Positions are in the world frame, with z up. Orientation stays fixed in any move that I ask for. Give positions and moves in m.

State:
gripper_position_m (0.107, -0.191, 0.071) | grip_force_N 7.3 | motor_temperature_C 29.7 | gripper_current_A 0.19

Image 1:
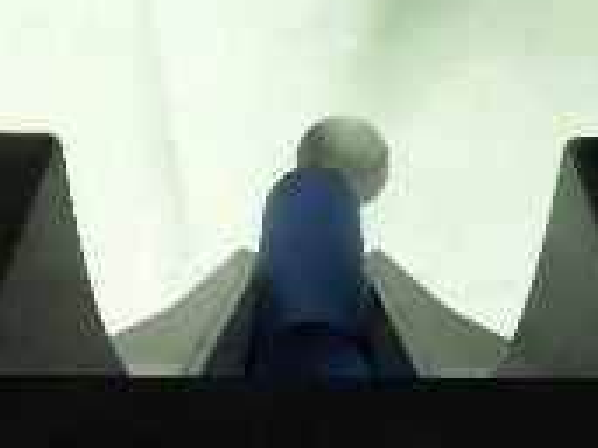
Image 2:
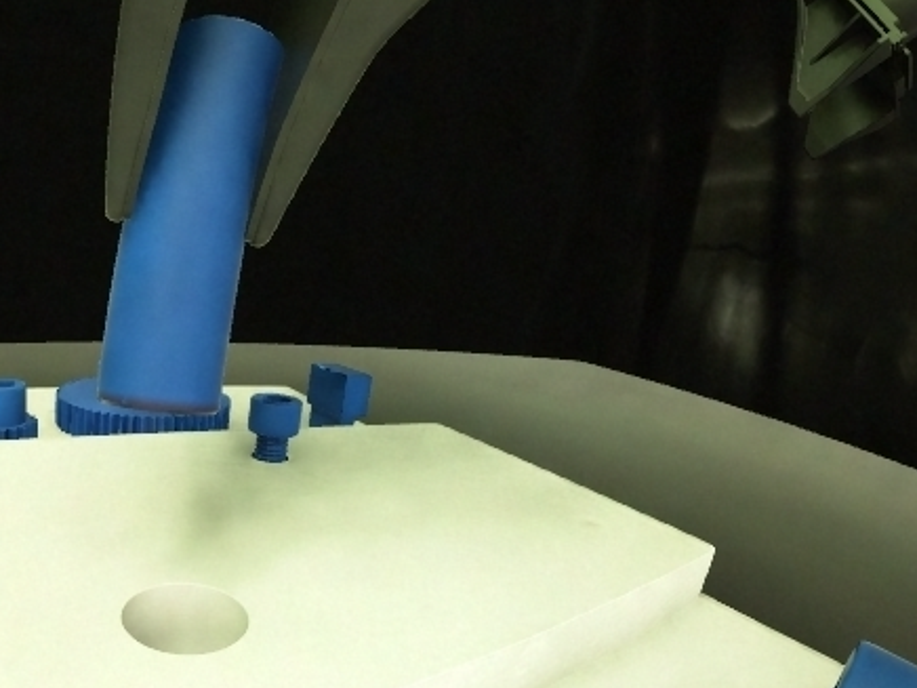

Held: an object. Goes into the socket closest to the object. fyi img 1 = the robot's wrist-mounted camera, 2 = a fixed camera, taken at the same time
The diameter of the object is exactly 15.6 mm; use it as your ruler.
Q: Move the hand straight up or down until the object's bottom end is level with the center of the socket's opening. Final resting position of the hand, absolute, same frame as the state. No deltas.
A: (0.107, -0.191, 0.044)
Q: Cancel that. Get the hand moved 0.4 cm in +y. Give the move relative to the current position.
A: (0.000, 0.004, 0.000)
